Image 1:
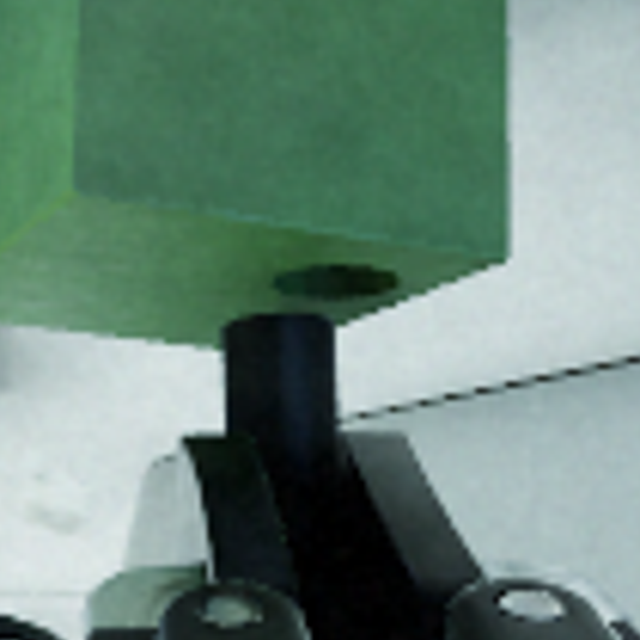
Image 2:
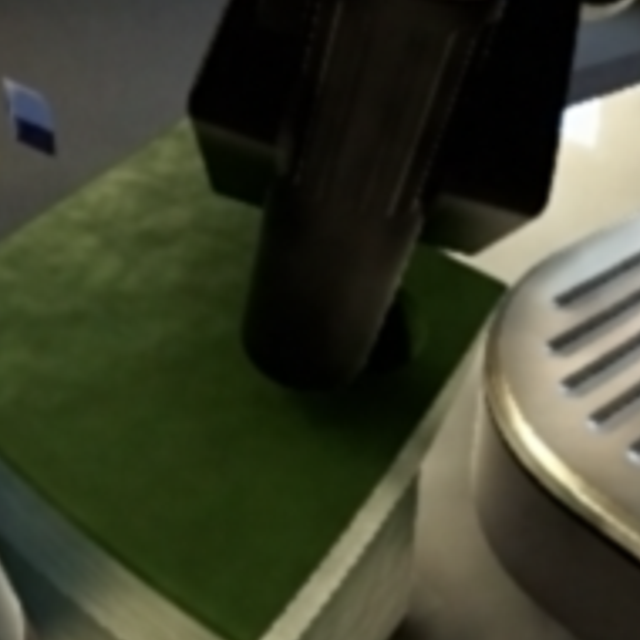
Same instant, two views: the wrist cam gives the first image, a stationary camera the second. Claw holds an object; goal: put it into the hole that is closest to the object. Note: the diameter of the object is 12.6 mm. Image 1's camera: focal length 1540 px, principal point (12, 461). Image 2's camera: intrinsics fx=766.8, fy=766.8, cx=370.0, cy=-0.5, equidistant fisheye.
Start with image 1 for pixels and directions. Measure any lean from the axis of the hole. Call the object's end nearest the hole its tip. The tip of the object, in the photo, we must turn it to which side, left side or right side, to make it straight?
right
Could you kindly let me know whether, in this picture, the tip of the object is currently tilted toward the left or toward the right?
The tip is tilted toward the left.
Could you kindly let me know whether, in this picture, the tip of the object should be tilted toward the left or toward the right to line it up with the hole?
The tip should be tilted toward the right.
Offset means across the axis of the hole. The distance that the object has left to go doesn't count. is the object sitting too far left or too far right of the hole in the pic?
too far left
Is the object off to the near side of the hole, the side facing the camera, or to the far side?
far
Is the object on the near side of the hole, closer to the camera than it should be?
No
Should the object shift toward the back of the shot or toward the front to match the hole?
Toward the front
